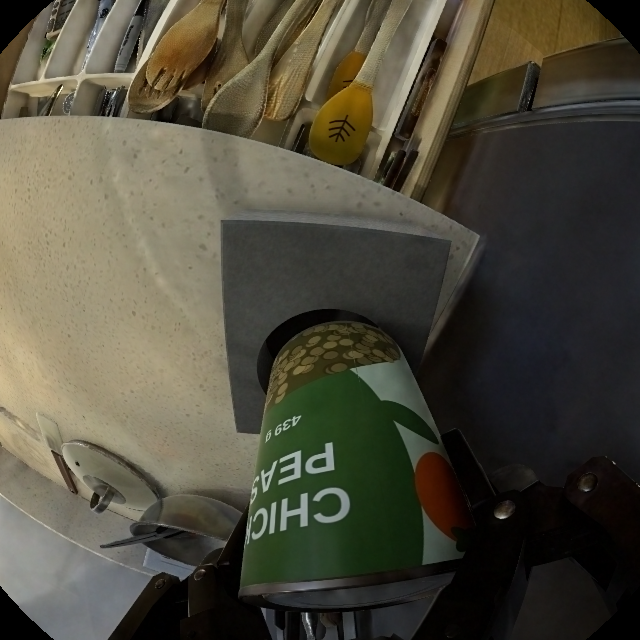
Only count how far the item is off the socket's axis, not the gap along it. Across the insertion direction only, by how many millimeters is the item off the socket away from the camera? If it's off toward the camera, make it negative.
+4.9 mm
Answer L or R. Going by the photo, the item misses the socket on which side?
R
